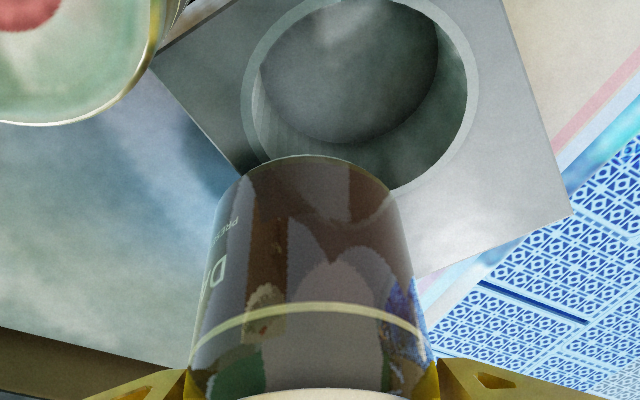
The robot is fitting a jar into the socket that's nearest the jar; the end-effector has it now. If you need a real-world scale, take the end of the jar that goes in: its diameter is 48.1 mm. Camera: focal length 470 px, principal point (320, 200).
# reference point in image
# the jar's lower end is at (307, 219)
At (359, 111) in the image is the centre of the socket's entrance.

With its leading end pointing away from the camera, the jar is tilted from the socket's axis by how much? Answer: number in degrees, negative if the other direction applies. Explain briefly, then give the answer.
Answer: If it were straight, the jar would be seen about 40° from end-on
It's seen about 45° from end-on
Its tail end leans 45 - 40 = 5° farther from the camera, so its leading end points closer to the camera
So: -5

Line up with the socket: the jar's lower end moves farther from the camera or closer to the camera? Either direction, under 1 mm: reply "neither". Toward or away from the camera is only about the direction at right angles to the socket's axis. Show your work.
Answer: Leading end at (307, 219), socket at (359, 111)
Gap along the axis ≈ 4.4 mm
Pushed straight in, it lands at (307, 209)
Its miss has a component of 91.1 px farther from the camera
Scale that way ≈ 3.29 px/mm
Offset = 91.1 / 3.29 = 27.7 mm
So: Closer

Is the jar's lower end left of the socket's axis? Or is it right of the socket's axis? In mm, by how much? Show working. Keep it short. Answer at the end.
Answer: Leading end at (307, 219), socket at (359, 111)
Gap along the axis ≈ 4.4 mm
Pushed straight in, it lands at (307, 209)
Its miss has a component of 62.2 px left
Scale that way ≈ 3.92 px/mm
Offset = 62.2 / 3.92 = 15.9 mm
So: Left, 15.9 mm

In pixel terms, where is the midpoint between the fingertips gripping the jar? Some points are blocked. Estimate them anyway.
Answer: (312, 383)

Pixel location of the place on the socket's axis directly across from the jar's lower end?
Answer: (361, 120)

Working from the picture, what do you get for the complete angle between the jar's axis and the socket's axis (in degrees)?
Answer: 6 degrees
